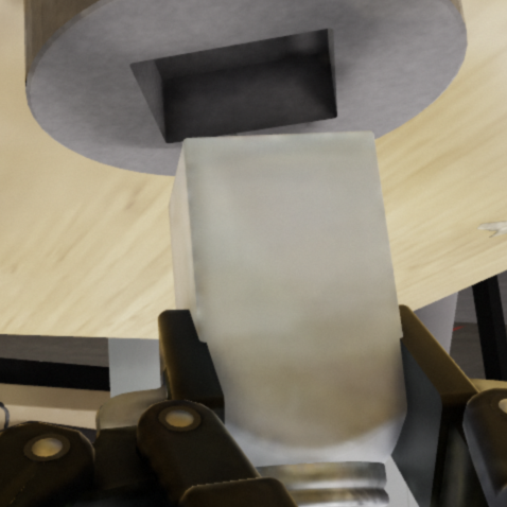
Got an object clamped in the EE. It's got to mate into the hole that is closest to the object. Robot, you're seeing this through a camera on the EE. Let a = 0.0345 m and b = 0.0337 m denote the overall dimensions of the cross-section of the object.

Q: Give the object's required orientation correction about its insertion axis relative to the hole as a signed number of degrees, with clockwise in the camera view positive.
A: -16°
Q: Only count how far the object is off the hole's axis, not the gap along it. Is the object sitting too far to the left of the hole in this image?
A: No
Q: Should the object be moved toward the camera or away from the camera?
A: toward the camera
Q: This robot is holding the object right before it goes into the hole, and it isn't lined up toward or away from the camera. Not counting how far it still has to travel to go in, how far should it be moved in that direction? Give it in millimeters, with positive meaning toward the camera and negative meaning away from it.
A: +9 mm
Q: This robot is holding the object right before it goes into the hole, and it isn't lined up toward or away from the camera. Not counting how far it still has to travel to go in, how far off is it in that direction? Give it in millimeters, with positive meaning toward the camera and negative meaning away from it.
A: -9 mm
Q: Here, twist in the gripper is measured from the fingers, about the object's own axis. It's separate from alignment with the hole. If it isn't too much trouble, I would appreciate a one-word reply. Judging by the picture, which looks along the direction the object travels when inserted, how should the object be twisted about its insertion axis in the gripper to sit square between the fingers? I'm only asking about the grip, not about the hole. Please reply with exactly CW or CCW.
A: CCW
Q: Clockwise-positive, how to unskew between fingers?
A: -2°
